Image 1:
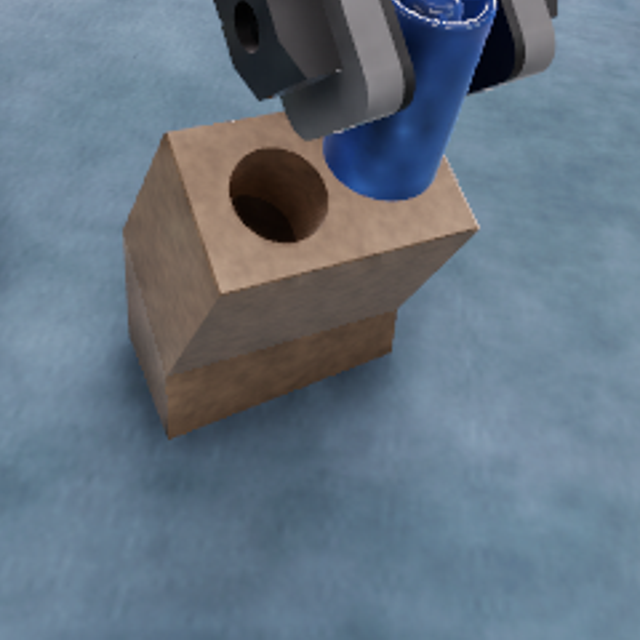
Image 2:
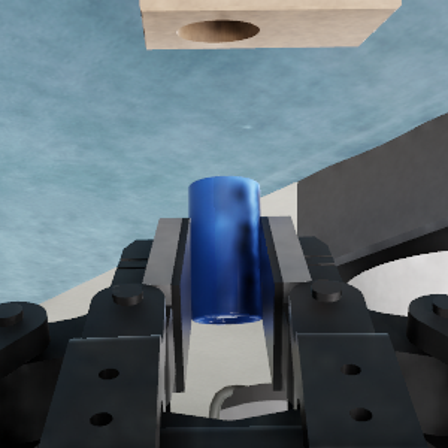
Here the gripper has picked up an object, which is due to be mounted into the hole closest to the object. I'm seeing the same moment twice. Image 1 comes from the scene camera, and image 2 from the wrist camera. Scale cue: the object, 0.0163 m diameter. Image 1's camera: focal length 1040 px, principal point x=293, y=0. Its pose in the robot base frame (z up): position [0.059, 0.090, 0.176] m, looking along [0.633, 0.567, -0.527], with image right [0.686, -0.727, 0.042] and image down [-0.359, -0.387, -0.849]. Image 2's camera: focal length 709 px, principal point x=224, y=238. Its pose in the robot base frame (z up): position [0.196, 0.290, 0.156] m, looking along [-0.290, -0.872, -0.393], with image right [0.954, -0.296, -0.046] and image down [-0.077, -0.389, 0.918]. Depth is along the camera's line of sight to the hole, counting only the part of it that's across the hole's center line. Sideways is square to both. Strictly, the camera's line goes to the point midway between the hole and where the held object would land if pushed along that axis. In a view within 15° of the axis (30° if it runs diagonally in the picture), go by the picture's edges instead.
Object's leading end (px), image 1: x=379, y=157
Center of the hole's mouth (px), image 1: x=279, y=194
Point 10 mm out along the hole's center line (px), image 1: x=298, y=165
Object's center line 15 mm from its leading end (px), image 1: x=405, y=79
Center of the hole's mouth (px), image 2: x=218, y=32
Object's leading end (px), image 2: x=223, y=186
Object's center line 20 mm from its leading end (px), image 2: x=226, y=274
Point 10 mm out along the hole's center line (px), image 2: x=219, y=80
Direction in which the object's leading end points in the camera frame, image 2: [-0.03, -0.97, 0.24]
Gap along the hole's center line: 31.8 mm
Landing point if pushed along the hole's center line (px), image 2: x=219, y=45
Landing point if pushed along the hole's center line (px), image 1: x=307, y=251
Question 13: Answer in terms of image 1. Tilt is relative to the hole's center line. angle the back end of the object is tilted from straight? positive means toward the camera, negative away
-8°
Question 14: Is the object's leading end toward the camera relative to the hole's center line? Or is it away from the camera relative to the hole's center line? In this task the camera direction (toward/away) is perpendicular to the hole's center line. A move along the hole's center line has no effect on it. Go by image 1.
Toward
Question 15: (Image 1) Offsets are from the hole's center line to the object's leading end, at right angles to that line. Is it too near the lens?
Yes
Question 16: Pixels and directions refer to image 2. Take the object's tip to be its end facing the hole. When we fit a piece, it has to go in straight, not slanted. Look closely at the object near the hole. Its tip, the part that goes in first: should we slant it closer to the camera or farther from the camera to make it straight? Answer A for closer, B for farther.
A
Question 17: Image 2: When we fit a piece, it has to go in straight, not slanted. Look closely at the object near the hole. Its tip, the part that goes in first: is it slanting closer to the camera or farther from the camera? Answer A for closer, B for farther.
B
